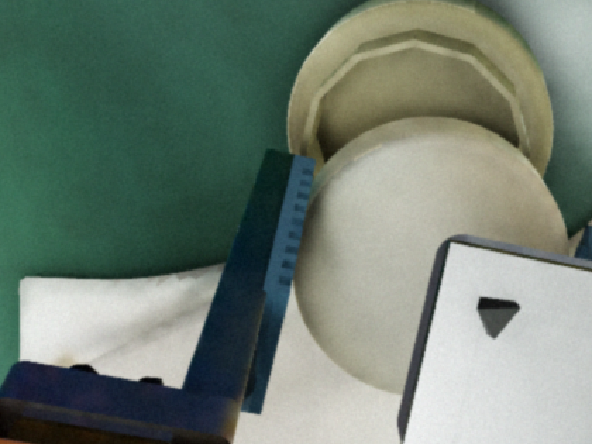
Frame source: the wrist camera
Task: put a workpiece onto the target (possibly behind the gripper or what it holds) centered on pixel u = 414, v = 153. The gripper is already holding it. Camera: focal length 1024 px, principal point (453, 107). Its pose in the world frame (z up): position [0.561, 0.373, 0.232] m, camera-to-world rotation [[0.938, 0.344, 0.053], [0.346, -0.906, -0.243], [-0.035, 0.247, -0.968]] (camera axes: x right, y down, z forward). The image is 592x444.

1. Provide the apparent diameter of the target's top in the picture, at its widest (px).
227

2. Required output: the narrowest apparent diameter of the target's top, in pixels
213

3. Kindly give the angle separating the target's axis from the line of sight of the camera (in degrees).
17

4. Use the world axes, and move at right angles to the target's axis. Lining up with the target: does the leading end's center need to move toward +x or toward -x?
-x

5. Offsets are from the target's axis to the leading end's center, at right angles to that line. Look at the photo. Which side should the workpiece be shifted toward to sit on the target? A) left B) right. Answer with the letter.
A

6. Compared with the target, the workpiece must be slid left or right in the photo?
Left

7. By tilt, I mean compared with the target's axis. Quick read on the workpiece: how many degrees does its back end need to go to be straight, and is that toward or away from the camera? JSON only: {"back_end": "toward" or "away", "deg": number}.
{"back_end": "away", "deg": 5}

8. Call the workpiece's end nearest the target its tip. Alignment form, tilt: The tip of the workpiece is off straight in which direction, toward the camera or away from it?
The tip is off straight by 5° away from the camera.

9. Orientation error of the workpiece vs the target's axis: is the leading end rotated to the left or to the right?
left

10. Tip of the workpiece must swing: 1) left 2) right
2

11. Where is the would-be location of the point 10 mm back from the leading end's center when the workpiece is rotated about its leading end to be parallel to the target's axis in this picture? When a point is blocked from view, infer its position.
(423, 263)

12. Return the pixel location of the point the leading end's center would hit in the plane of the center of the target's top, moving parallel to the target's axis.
(428, 232)

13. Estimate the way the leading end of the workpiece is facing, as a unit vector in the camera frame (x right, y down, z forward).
[-0.10, -0.19, 0.98]

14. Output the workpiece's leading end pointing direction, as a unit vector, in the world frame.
[-0.11, -0.10, -0.99]

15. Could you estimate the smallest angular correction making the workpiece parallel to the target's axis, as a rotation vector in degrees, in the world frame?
[6, -6, 0]

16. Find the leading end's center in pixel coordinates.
(427, 243)

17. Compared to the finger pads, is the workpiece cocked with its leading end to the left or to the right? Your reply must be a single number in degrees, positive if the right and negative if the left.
0

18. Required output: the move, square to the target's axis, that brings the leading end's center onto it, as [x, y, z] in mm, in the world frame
[-8.5, 15.0, 0.0]

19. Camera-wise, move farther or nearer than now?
Nearer

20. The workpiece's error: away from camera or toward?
Away from the camera.

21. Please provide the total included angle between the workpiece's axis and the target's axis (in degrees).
9
